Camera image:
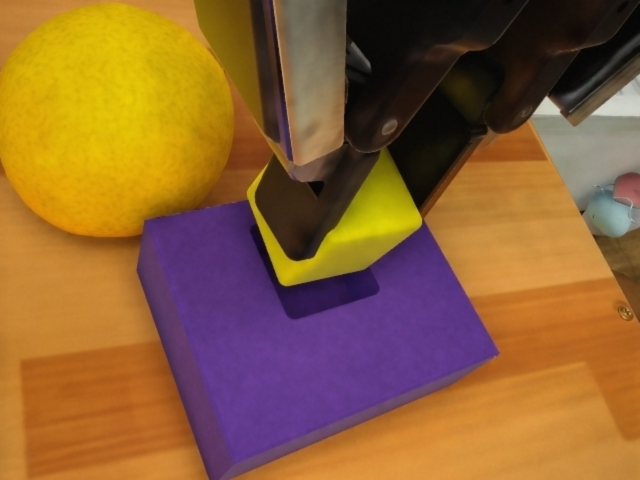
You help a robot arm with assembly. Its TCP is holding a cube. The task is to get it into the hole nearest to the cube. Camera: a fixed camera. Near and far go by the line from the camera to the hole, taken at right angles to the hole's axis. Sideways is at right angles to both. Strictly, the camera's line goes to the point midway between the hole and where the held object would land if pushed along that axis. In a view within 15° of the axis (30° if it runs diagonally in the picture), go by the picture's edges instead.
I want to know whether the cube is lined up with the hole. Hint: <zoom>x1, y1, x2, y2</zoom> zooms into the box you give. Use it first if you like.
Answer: <zoom>200, 110, 450, 360</zoom>
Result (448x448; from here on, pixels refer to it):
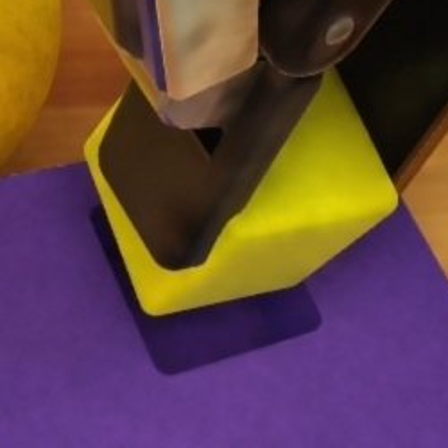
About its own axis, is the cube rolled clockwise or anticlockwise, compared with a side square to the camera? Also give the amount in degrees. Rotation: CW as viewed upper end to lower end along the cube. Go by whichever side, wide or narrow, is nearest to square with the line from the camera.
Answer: clockwise, 29°
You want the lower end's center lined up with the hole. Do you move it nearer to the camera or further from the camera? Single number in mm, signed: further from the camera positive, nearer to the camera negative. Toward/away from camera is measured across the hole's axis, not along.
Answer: -1.4
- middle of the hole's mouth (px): (207, 268)
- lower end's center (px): (188, 219)
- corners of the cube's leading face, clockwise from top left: (76, 146), (229, 130), (295, 288), (141, 322)
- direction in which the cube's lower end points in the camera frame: [-0.47, 0.44, 0.77]
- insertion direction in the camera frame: [-0.32, 0.51, 0.80]
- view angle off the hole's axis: 35°
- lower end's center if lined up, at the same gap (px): (220, 247)
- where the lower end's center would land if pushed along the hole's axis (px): (176, 240)
